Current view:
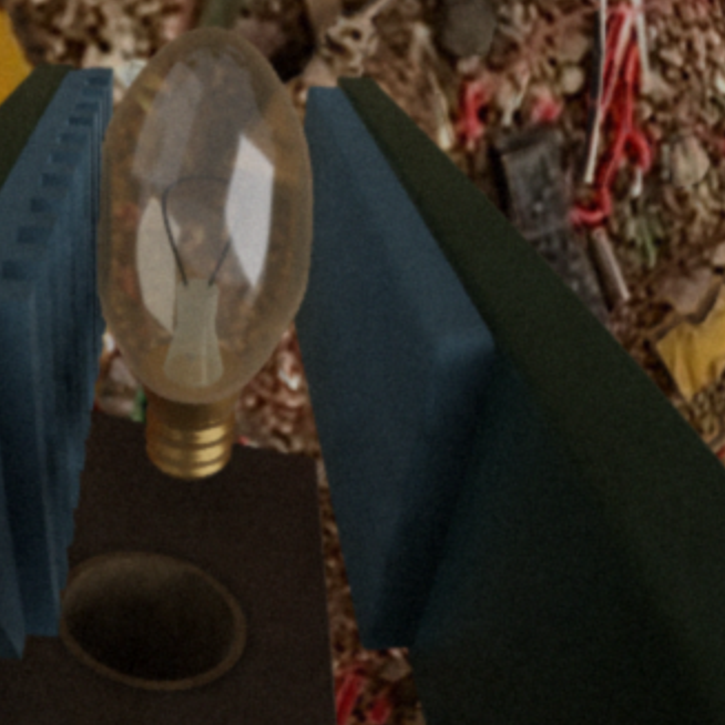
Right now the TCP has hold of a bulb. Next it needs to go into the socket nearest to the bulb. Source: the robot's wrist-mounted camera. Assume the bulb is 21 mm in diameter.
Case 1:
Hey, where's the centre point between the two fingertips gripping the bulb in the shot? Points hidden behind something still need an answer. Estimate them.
[200, 190]
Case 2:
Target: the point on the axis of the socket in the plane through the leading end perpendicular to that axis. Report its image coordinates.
[188, 467]
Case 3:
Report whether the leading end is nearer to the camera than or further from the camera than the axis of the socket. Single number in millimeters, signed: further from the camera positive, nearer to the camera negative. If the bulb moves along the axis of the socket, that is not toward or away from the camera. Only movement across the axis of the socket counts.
0
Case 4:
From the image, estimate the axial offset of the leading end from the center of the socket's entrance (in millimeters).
24 mm
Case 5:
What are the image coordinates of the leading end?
[187, 468]
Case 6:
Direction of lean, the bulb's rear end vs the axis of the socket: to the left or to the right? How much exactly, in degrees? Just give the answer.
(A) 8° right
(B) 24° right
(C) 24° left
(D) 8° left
D
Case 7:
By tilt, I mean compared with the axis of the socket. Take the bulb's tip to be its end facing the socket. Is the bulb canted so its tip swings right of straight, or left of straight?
Right
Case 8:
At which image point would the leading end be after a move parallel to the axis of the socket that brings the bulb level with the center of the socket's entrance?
[149, 616]
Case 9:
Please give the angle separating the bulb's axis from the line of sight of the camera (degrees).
47°
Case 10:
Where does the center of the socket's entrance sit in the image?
[150, 615]
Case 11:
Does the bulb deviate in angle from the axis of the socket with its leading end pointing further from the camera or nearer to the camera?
Further
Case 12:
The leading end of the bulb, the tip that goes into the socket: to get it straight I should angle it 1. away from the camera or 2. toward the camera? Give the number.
2
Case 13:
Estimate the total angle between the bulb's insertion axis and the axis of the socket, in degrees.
11°
